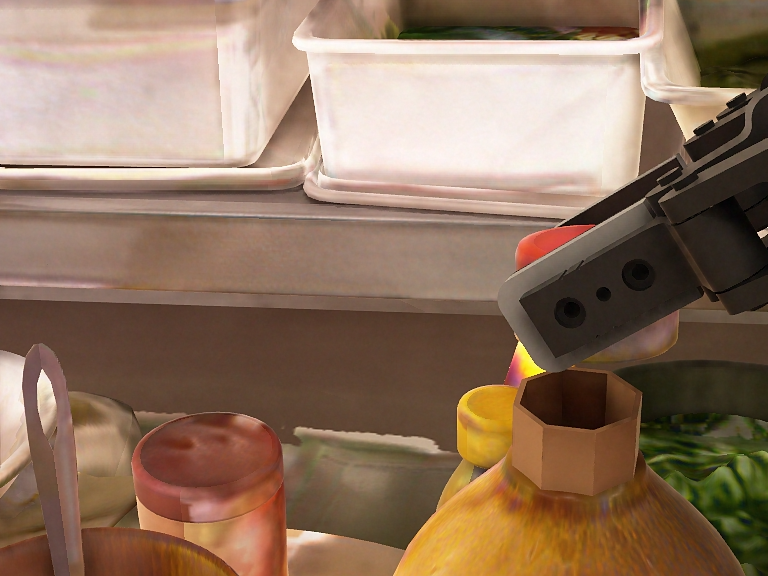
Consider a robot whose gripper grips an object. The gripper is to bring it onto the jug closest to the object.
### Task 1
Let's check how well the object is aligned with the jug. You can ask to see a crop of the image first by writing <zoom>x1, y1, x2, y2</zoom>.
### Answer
<zoom>480, 210, 750, 480</zoom>
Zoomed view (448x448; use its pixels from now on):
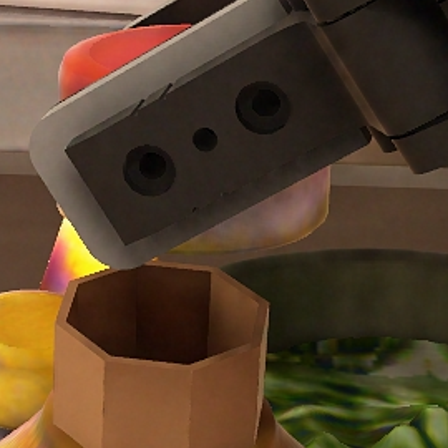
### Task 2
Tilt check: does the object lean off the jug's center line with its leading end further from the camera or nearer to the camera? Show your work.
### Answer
Leading end at (191, 212)
10 mm back along its center line: (193, 140)
If it were straight, that would be at (193, 145)
The difference has a component of 6.2 px further from the camera
At about 3.49 px/mm, that's 6.2 / 3.49 = 1.8 mm
Its rear end leans asin(1.8 / 10) = 10° that way, so its leading end points nearer to the camera
Answer: nearer
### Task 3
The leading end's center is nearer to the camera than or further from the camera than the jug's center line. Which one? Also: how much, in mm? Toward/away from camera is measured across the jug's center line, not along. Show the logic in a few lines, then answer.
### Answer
Leading end at (191, 212), jug at (163, 311)
Gap along the axis ≈ 18.3 mm
Pushed straight on, it lands at (186, 329)
Its miss has a component of 16.3 px nearer to the camera
Scale that way ≈ 3.82 px/mm
Offset = 16.3 / 3.82 = 4.3 mm
Answer: nearer, 4.3 mm
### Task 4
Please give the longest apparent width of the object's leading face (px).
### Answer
271 px
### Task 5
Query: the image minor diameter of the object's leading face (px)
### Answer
86 px
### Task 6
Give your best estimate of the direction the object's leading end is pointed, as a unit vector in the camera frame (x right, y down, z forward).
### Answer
[0.02, 0.96, 0.29]
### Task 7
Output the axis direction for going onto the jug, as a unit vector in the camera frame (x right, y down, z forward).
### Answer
[0.03, 0.89, 0.46]
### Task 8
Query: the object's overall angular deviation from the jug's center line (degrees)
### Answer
10°
